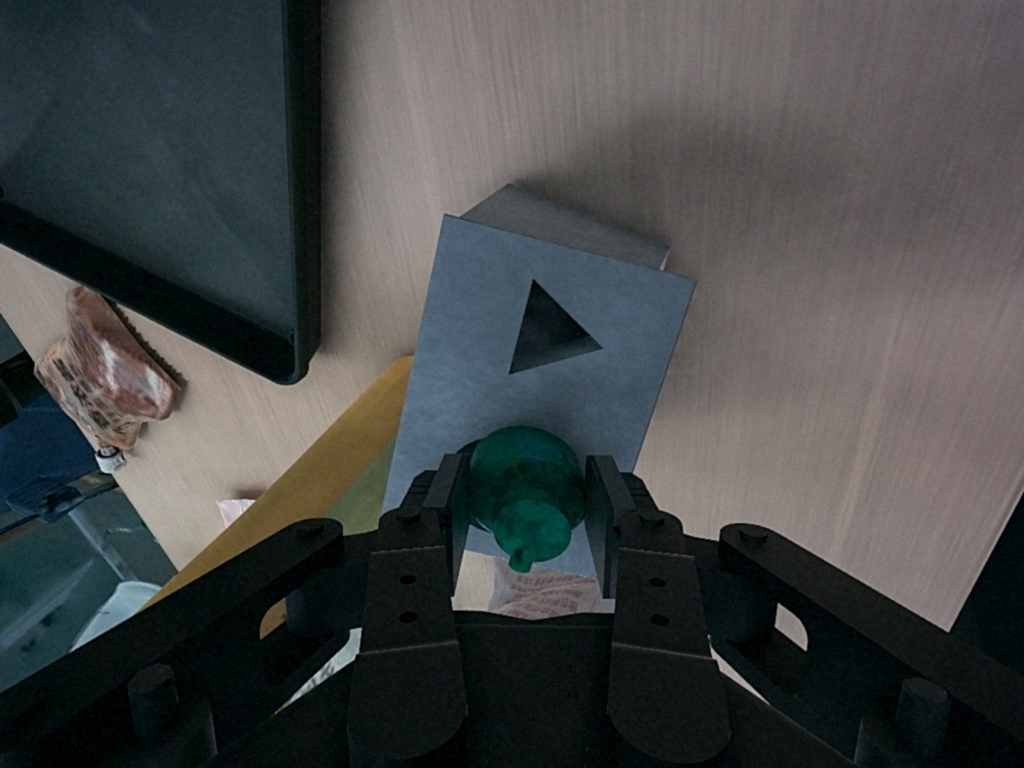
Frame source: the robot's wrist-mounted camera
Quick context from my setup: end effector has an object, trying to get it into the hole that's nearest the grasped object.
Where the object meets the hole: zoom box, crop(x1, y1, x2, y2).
crop(360, 360, 630, 630)
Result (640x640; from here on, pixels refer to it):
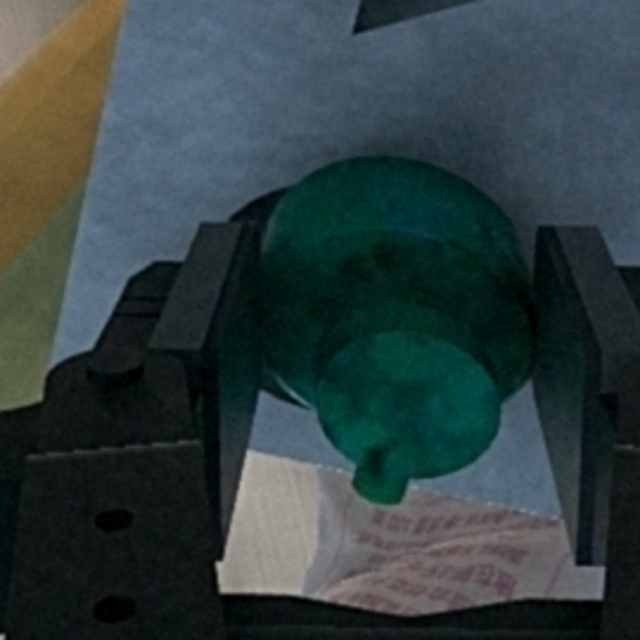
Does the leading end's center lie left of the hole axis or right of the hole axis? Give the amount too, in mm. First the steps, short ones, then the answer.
Leading end at [396, 261], hole at [348, 301]
Gap along the axis ≈ 0.3 mm
Pushed straight in, it lands at [395, 260]
Its miss has a component of 48.7 px right
Scale that way ≈ 7.52 px/mm
Offset = 48.7 / 7.52 = 6.5 mm
=> 6.5 mm right
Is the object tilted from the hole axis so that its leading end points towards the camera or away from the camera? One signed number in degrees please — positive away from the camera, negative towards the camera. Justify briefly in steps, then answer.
If it were straight, the object would be seen about 24° from end-on
It's seen about 25° from end-on
Its back end leans 25 - 24 = 1° away from the camera, so its leading end points towards the camera
=> -1
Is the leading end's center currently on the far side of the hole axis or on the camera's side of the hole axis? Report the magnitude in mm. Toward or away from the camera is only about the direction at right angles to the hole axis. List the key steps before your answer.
Leading end at [396, 261], hole at [348, 301]
Gap along the axis ≈ 0.3 mm
Pushed straight in, it lands at [395, 260]
Its miss has a component of 40.5 px towards the camera
Scale that way ≈ 6.91 px/mm
Offset = 40.5 / 6.91 = 5.9 mm
=> 5.9 mm to the camera's side
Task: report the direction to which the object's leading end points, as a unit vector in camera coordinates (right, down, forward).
[-0.01, -0.28, 0.96]
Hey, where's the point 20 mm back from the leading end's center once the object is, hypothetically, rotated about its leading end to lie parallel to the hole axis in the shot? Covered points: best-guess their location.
[400, 331]
